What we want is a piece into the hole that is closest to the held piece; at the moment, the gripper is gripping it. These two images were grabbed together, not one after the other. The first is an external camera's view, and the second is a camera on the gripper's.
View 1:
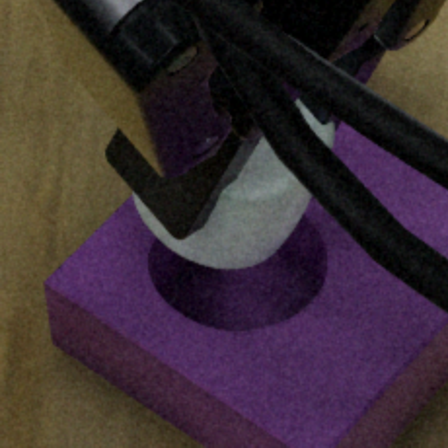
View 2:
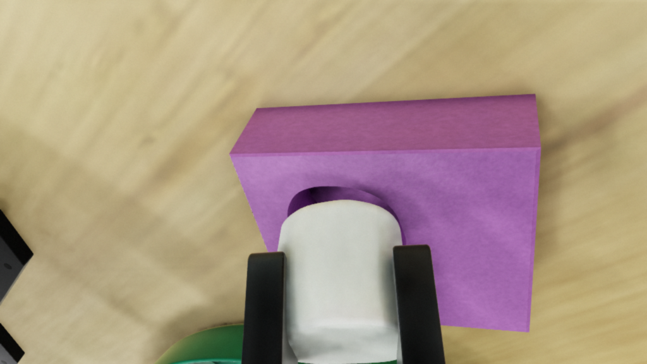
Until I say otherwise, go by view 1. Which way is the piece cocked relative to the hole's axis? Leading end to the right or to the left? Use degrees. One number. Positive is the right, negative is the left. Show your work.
Leading end at (207, 209)
10 mm back along its center line: (224, 181)
If it were straight, that would be at (205, 177)
The difference has a component of 19.1 px to the right
At about 5.64 px/mm, that's 19.1 / 5.64 = 3.4 mm
Its tail end leans asin(3.4 / 10) = 20° that way, so its leading end points to the left
Answer: -20

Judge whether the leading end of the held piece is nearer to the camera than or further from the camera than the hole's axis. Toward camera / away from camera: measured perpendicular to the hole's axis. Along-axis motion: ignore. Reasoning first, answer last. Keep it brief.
View 1: leading end at (207, 209), hole at (237, 262)
View 2: leading end at (341, 226), hole at (344, 232)
Let g be the gap along the axis, d the offset away from view 1's camera, and s the offset to the right in view 1
s ≈ -4.9 mm
In view 1 it looks 9.9 mm out along the axis: 0.57 g + 0.82 d + 0.01 s = 9.9
In view 2 it looks -1.2 mm out along the axis: 0.74 g - 0.6 d + 0.3 s = -1.2
Solving: g = 6.5 mm, d = 7.6 mm
Answer: further

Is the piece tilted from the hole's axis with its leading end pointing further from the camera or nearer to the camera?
further
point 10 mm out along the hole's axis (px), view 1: (235, 231)
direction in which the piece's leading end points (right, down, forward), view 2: [0.00, -0.84, 0.55]
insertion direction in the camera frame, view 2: [0.24, -0.65, 0.72]
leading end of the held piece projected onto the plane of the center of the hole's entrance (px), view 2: (347, 207)
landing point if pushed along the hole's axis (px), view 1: (208, 230)
